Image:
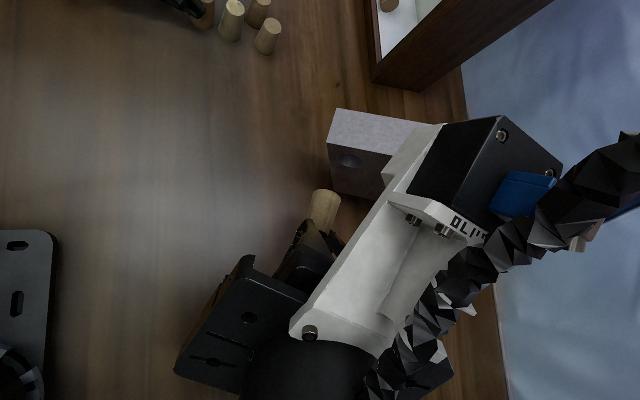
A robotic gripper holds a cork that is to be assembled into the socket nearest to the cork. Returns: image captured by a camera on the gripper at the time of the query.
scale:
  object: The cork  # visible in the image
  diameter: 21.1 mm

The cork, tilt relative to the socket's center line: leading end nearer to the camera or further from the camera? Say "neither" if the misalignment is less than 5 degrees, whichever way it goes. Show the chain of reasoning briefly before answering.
If it were straight, the cork would be seen about 72° from end-on
It's seen about 60° from end-on
Its back end leans 72 - 60 = 12° nearer to the camera, so its leading end points further from the camera
Answer: further
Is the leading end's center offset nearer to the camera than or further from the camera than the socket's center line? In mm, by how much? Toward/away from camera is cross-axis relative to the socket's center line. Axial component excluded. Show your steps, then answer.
Leading end at x=326, y=196, socket at x=349, y=160
Gap along the axis ≈ 33.7 mm
Pushed straight in, it lands at x=338, y=156
Its miss has a component of 1.2 px nearer to the camera
Scale that way ≈ 0.58 px/mm
Offset = 1.2 / 0.58 = 2.1 mm
Answer: nearer, 2.1 mm
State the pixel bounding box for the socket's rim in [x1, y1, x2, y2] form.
[335, 153, 363, 167]
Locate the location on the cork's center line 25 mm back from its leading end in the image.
x=318, y=227
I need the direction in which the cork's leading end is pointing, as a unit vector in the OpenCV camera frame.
[0.25, -0.84, 0.48]
